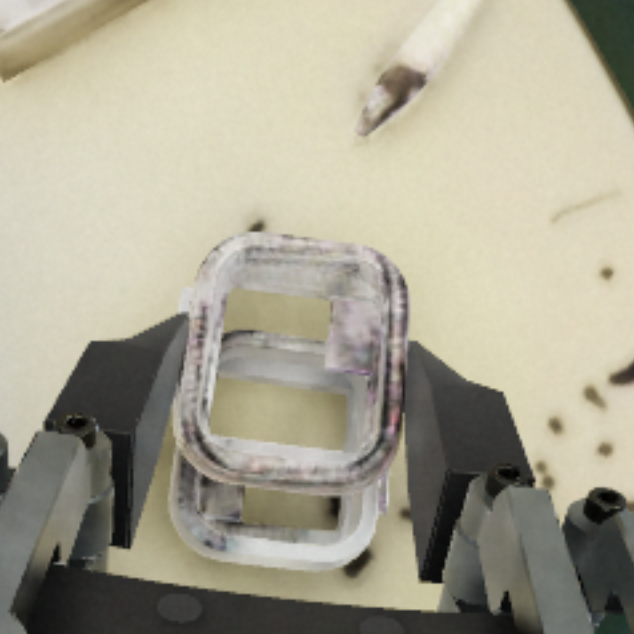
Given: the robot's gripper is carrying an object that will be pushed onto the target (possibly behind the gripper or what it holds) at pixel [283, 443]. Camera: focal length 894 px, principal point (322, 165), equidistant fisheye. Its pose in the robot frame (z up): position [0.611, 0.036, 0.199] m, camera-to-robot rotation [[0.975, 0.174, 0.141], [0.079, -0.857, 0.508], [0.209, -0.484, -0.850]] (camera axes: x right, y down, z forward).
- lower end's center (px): (293, 368)
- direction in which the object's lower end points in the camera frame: [-0.09, 0.49, 0.87]
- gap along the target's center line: 10.0 mm
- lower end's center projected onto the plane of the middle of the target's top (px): (284, 382)
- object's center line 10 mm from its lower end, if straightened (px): (302, 354)
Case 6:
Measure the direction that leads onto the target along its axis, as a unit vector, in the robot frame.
[0.00, 0.00, -1.00]
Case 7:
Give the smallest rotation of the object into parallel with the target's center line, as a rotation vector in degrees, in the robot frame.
[-1, 7, 0]
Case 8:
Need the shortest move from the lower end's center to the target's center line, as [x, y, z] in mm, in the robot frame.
[1.1, -13.0, 0.0]
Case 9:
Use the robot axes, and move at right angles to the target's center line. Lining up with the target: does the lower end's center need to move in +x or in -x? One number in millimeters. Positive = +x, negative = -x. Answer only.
1.1
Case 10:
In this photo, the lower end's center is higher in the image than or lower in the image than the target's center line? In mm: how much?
13.0 mm higher
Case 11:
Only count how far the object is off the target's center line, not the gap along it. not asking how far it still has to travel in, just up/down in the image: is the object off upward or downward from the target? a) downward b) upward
b
